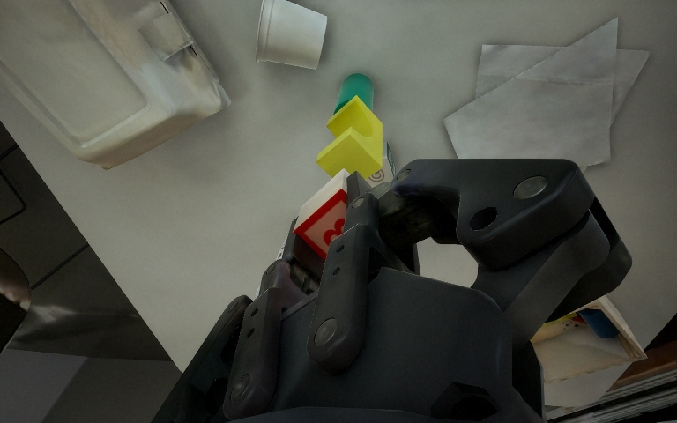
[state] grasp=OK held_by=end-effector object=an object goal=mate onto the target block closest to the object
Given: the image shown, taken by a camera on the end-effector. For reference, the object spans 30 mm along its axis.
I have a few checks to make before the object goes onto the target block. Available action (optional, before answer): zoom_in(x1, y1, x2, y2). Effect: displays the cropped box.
zoom_in(250, 100, 460, 310)
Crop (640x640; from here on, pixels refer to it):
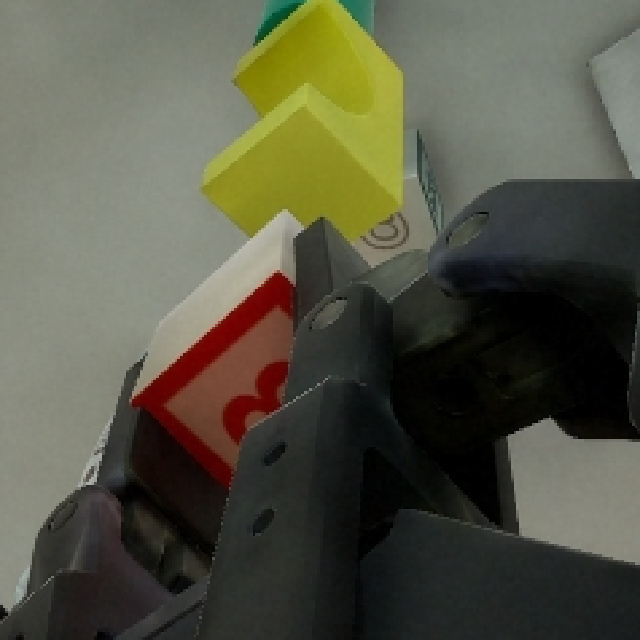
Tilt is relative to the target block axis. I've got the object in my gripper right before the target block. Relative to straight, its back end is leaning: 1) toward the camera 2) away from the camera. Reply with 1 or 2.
1
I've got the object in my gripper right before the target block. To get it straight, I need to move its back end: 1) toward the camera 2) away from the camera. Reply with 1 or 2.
2
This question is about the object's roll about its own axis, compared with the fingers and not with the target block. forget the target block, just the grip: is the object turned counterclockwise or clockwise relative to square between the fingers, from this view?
counterclockwise
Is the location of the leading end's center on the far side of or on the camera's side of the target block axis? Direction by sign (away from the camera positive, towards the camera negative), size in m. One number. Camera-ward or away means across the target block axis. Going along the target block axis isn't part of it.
+0.0020
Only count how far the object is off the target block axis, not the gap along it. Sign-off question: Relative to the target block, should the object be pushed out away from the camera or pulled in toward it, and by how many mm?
In toward the camera, 2.0 mm
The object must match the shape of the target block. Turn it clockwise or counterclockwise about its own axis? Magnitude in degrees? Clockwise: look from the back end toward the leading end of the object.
1° clockwise
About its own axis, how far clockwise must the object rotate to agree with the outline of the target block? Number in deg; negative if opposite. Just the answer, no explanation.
+1
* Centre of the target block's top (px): [300, 198]
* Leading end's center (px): [282, 328]
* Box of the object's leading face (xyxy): [156, 206, 408, 438]
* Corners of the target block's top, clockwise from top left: [196, 191], [304, 103], [404, 206], [296, 282]
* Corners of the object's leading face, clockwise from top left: [156, 323], [285, 206], [408, 332], [279, 438]
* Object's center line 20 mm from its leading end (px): [277, 379]
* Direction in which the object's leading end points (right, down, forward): [0.04, -0.40, 0.92]
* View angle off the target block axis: 31°
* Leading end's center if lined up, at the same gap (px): [281, 318]
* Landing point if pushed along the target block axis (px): [300, 207]
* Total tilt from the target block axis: 16°
